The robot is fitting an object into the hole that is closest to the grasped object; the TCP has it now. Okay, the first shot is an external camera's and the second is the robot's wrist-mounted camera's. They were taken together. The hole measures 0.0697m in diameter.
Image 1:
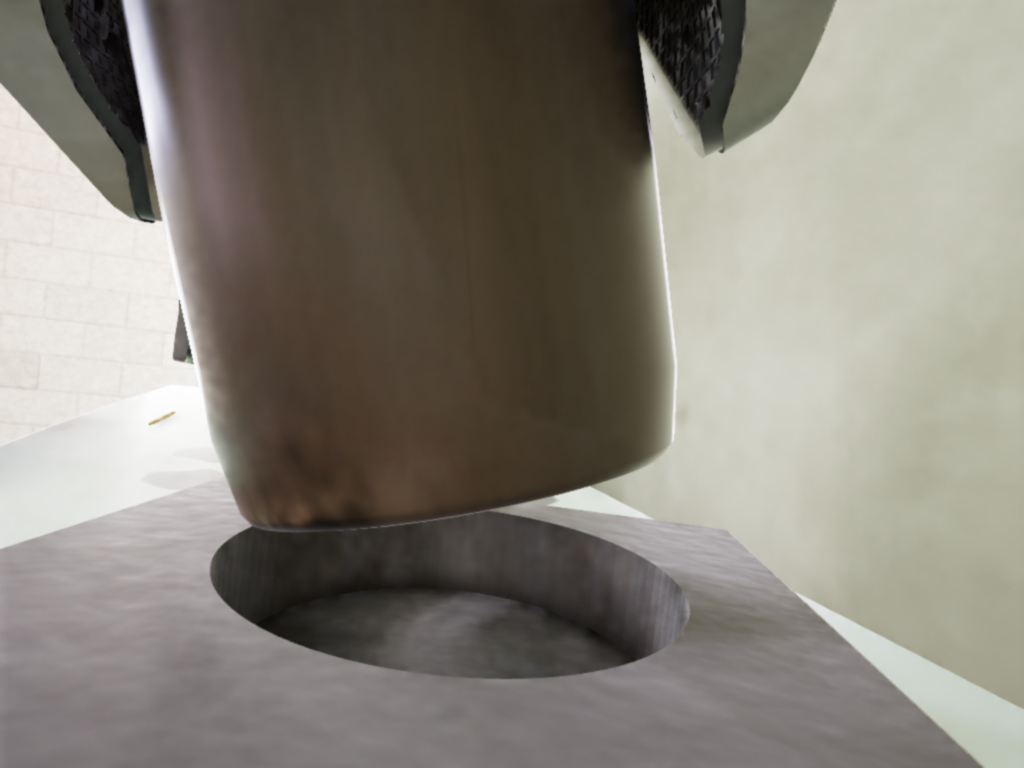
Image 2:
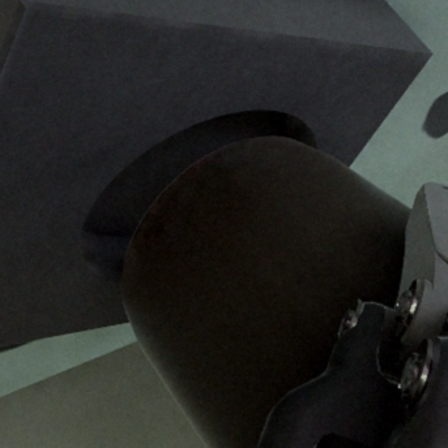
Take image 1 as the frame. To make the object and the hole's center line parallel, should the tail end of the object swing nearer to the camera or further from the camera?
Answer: nearer

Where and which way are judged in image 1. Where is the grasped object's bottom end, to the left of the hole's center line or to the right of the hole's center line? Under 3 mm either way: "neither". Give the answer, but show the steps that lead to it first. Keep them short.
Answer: Leading end at (465,477), hole at (458,561)
Gap along the axis ≈ 13.1 mm
Pushed straight in, it lands at (455,560)
Its miss has a component of 2.8 px to the left
Scale that way ≈ 6.43 px/mm
Offset = 2.8 / 6.43 = 0.4 mm
Answer: neither

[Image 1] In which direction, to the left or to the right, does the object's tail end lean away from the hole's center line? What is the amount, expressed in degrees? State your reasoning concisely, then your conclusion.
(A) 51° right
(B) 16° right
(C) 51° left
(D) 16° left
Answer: Leading end at (465,477)
50 mm back along its center line: (414,159)
If it were straight, that would be at (503,154)
The difference has a component of 89.5 px to the left
At about 6.53 px/mm, that's 89.5 / 6.53 = 13.7 mm
Its tail end leans asin(13.7 / 50) = 16° that way, so its leading end points to the right
Answer: D

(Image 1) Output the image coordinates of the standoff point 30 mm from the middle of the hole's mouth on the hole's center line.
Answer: (480,369)

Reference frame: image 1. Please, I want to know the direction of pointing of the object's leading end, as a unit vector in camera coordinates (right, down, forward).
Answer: [0.16, 0.99, 0.00]

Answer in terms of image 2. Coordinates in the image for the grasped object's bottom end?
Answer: (228,239)

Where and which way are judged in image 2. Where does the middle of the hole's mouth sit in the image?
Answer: (206,203)

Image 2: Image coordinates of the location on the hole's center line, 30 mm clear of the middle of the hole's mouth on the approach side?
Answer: (257,291)

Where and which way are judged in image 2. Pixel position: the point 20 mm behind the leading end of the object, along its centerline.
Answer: (273,283)

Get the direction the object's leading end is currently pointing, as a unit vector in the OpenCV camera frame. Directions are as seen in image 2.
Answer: [-0.63, -0.47, 0.62]

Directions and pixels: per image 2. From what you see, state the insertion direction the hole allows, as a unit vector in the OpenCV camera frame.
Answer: [-0.50, -0.70, 0.51]

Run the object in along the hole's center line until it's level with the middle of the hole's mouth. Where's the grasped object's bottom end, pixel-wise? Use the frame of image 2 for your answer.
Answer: (207,202)
